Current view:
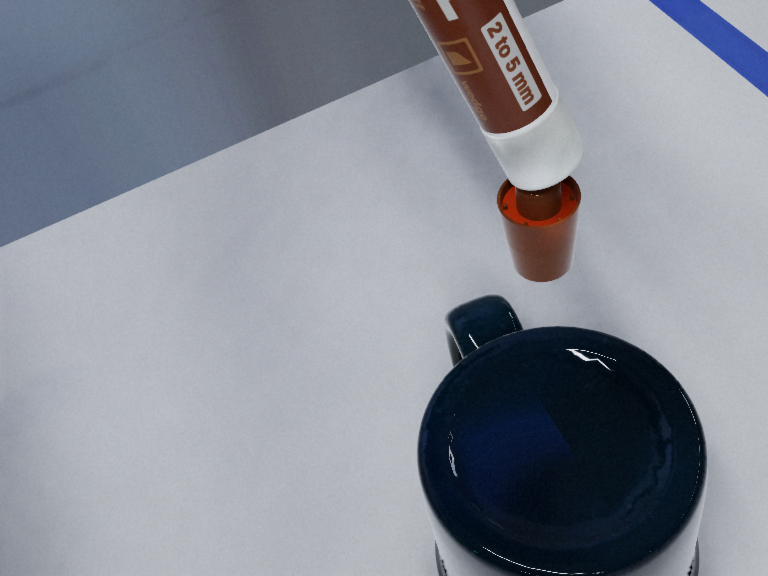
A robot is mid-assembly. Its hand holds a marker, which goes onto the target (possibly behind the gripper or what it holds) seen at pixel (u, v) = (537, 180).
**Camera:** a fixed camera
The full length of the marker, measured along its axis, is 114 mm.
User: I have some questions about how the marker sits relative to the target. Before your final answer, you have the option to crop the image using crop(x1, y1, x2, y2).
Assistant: crop(440, 40, 640, 240)
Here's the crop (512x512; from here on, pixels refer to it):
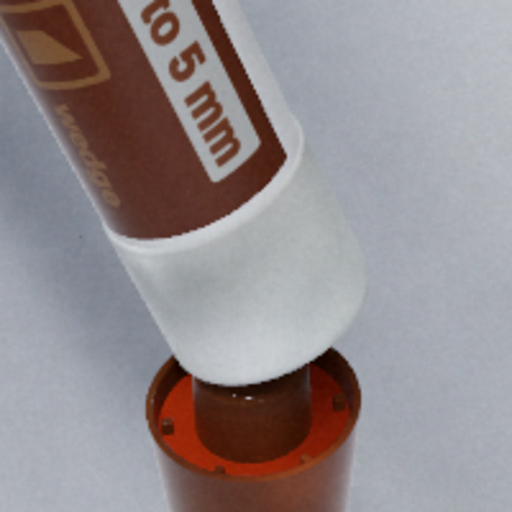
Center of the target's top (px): (249, 358)
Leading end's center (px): (271, 311)
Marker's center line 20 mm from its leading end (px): (179, 136)
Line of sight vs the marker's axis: 53°
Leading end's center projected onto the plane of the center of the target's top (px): (272, 344)
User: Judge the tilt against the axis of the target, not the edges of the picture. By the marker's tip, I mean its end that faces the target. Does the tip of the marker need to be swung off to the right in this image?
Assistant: No.
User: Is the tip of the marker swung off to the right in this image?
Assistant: Yes.
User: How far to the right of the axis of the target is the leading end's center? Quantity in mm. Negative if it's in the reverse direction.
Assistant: 2.1
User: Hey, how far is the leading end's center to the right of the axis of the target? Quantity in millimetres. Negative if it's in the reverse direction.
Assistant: 2.1
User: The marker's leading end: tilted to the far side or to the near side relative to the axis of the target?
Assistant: Near side
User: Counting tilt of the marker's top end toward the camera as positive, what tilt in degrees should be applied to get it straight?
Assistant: 5°
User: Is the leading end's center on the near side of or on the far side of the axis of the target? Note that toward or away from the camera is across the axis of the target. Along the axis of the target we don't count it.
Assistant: Far side
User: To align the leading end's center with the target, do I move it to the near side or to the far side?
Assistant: Near side
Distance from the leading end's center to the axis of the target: 2.6 mm
